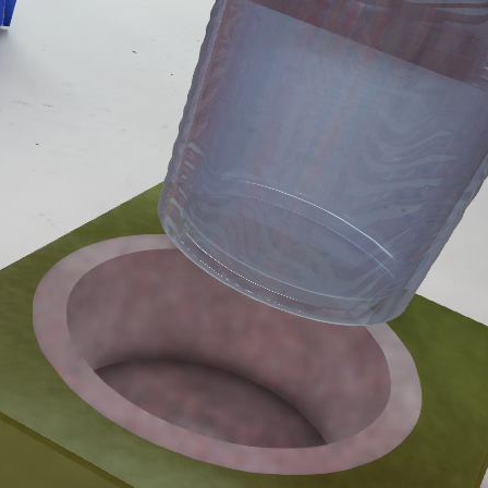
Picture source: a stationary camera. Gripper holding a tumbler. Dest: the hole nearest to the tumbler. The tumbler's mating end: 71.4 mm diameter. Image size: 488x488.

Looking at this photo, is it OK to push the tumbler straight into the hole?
Not yet. Tilt the tumbler's back end 5° left and 5° toward the camera, pivoting on its leading end. Shift the tumbler 5 mm left and 36 mm toward the camera. Then guide it straight in.
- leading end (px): [282, 253]
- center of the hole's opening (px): [232, 335]
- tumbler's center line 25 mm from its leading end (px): [321, 163]
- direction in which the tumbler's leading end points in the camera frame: [-0.33, 0.81, 0.48]
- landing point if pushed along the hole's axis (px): [277, 269]
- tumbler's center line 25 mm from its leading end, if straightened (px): [312, 163]
